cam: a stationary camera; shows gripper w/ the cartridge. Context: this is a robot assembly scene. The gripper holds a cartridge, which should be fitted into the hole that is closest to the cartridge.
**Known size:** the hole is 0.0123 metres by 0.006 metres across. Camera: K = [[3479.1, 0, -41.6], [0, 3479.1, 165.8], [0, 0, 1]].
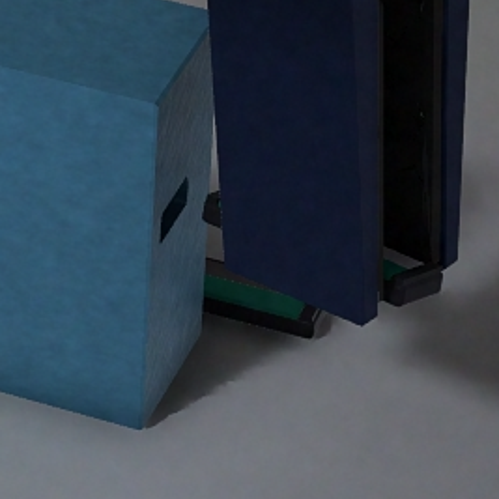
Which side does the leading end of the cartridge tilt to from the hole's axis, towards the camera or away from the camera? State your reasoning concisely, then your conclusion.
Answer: If it were straight, the cartridge would be seen about 76° from end-on
It's seen about 57° from end-on
Its back end leans 76 - 57 = 19° towards the camera, so its leading end points away from the camera
Answer: Away

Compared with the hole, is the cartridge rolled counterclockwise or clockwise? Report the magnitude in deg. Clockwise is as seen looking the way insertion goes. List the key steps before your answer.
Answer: Across its leading end, its midline runs from (221, 214) to (225, 187)
Matched to the hole, that would run from (223, 213) to (223, 188)
So it's rolled about 16° clockwise
Answer: Clockwise, 16°

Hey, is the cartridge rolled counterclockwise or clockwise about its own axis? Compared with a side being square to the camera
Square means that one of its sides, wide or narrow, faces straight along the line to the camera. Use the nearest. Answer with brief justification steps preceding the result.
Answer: Across its leading end, its midline runs from (221, 214) to (225, 187)
Square to the camera, that would run from (217, 214) to (229, 187)
So it's rolled about 25° counterclockwise
Answer: Counterclockwise

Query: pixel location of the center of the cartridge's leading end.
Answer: (223, 200)

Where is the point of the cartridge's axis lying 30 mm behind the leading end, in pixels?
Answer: (378, 268)

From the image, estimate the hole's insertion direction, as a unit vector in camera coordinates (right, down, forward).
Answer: [-0.92, -0.24, 0.32]

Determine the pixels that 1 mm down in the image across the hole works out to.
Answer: 6.5

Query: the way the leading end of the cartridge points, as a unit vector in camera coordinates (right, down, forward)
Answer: [-0.72, -0.33, 0.61]

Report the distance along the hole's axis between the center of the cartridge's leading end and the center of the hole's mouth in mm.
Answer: 6.5 mm

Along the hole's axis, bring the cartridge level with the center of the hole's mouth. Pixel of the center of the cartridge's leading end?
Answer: (183, 190)
